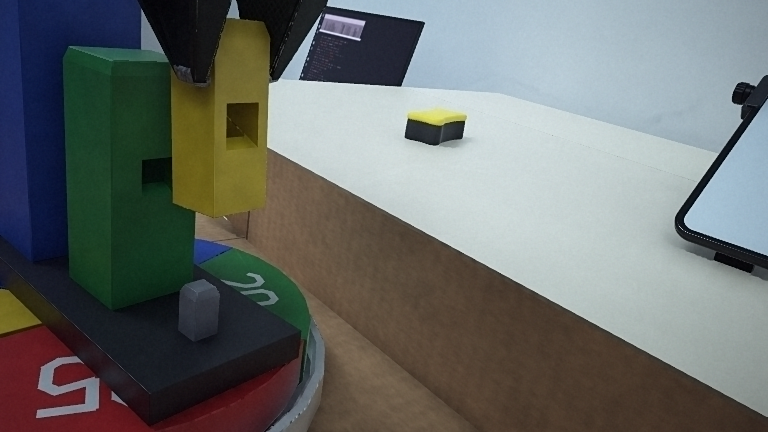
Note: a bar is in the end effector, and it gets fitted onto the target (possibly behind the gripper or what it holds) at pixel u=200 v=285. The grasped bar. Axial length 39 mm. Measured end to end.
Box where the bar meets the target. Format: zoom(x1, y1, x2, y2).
zoom(20, 20, 340, 340)
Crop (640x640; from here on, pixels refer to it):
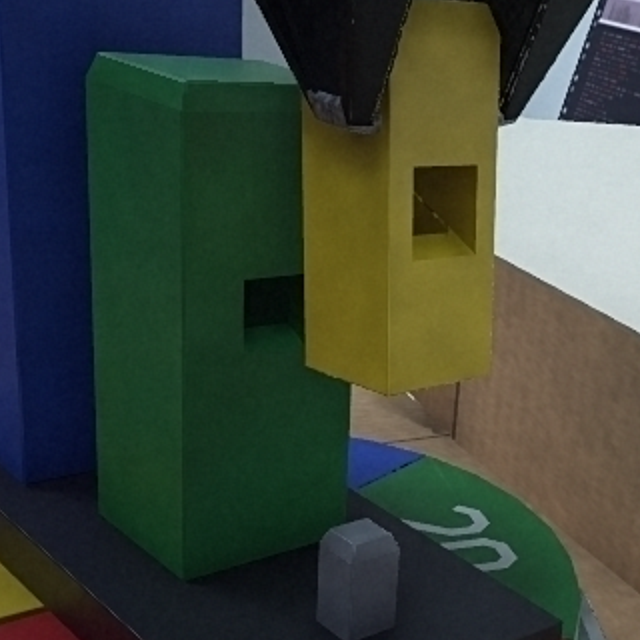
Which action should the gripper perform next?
Swing the bar's rear end 3 degrees right and 4 degrees towards the camera, pivoting on its bottom. Turn it 3 degrees clockwise, as seen from its rear end. Shift the bar 3.2 mm left. Then guide it straight on.
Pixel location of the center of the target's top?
[360, 530]
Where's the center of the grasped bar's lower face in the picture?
[399, 371]
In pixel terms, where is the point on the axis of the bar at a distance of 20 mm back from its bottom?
[400, 185]
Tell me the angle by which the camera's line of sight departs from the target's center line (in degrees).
63 degrees
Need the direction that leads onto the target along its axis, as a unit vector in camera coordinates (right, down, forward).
[-0.14, 0.94, 0.32]
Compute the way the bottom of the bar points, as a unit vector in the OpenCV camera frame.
[-0.08, 0.96, 0.28]
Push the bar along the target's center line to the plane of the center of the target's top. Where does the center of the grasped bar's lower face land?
[390, 530]
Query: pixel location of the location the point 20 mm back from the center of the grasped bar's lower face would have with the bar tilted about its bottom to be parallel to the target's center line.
[410, 188]
